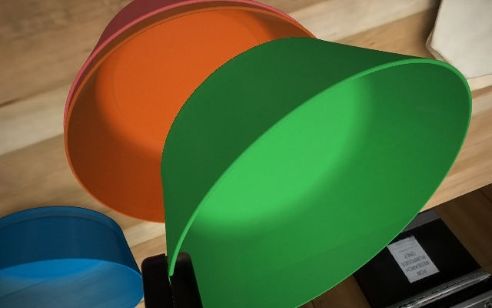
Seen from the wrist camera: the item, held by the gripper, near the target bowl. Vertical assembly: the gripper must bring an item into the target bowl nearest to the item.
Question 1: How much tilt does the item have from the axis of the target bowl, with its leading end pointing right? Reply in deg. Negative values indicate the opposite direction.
-10
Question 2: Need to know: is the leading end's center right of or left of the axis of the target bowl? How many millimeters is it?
Right, 20.0 mm
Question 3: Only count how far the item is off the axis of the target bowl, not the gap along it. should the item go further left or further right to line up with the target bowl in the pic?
further left
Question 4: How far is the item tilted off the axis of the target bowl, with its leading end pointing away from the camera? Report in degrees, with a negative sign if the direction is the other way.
1
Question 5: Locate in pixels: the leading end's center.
(267, 143)
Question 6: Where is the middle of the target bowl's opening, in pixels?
(216, 141)
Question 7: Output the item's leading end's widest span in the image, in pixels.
223 px
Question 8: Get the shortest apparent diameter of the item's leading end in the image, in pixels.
147 px
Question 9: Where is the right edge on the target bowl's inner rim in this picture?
(335, 85)
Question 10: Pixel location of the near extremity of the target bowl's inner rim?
(152, 26)
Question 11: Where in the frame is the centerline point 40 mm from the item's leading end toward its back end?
(322, 206)
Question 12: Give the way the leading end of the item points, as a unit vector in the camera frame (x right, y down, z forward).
[-0.47, -0.60, 0.65]
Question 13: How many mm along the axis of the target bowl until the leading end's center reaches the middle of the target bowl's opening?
8.5 mm
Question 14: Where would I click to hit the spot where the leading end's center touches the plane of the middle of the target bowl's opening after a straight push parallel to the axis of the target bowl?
(260, 131)
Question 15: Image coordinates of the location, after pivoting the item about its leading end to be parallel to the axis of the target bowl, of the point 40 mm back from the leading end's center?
(306, 217)
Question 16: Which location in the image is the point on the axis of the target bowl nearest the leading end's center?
(221, 155)
